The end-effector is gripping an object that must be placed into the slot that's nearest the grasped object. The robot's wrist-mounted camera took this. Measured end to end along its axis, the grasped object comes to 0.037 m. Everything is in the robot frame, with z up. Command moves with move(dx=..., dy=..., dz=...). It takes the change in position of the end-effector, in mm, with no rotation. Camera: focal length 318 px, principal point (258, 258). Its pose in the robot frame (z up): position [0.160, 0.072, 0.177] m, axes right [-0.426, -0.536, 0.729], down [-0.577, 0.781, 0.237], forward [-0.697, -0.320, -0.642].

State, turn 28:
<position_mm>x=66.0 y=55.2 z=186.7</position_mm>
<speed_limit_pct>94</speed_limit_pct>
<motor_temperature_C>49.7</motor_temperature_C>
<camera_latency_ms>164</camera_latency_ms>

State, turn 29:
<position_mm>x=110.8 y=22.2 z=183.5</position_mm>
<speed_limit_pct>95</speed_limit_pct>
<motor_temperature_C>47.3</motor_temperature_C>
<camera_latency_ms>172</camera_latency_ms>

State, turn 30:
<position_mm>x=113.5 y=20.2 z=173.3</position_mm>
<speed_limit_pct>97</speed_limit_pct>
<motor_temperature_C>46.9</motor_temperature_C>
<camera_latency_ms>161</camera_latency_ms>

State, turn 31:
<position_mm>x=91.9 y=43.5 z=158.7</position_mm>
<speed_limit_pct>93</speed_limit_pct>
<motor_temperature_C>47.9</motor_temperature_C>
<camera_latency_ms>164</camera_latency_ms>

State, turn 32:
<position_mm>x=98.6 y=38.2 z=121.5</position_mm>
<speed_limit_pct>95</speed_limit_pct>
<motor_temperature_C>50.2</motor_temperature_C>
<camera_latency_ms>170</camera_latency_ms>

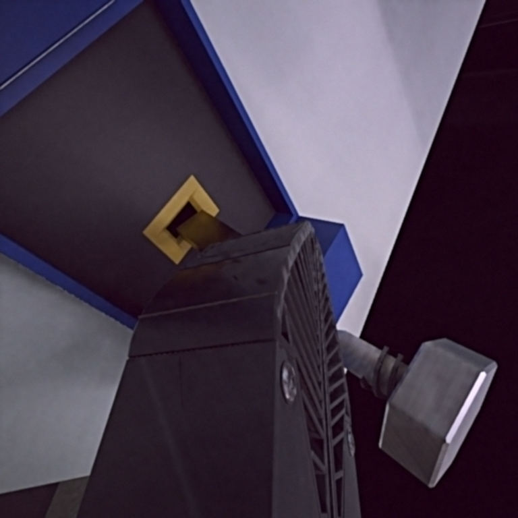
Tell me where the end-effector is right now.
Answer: x=98.6 y=38.2 z=121.5
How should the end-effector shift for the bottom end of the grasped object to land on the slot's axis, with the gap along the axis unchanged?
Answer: move(dx=2.1, dy=0.7, dz=0.0)
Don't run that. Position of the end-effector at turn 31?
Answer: x=91.9 y=43.5 z=158.7
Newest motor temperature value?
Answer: 50.2 C
